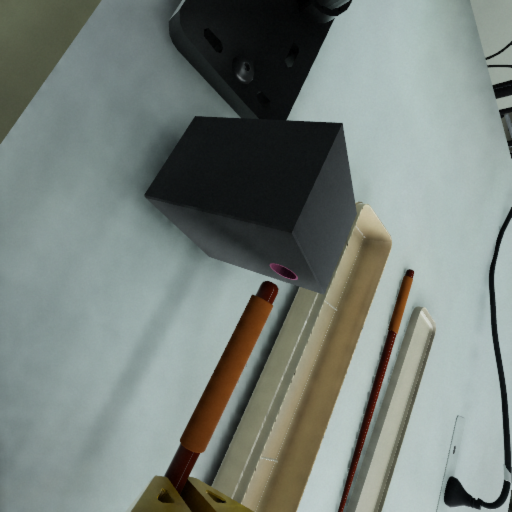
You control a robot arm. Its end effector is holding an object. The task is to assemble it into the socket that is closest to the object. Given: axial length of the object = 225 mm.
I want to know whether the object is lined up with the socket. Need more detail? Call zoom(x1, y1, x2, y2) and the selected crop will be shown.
zoom(190, 190, 360, 360)
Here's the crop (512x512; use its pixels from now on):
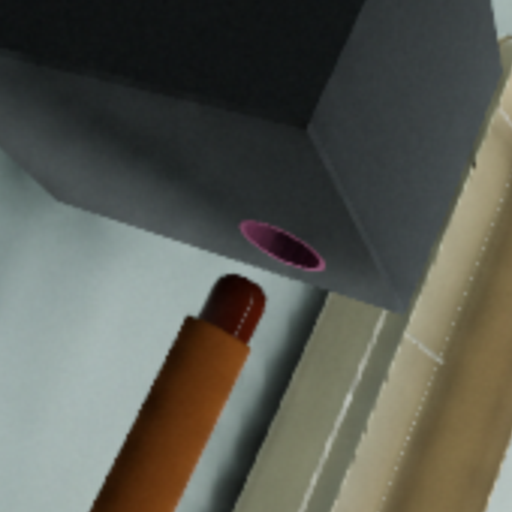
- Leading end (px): (247,280)
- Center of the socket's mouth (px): (282,246)
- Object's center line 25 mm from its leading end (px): (154,467)
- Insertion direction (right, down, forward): [0.42, -0.86, 0.28]
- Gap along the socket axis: 6.7 mm
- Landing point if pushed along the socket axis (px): (268,233)
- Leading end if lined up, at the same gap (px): (261,292)
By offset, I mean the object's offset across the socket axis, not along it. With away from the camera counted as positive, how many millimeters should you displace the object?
2.8 mm
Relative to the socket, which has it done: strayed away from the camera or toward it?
toward
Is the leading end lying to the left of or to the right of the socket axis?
Left
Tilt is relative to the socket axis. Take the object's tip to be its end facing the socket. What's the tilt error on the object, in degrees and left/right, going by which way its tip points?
1.6° right
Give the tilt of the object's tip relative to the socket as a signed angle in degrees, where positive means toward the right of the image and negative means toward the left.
+1.6°
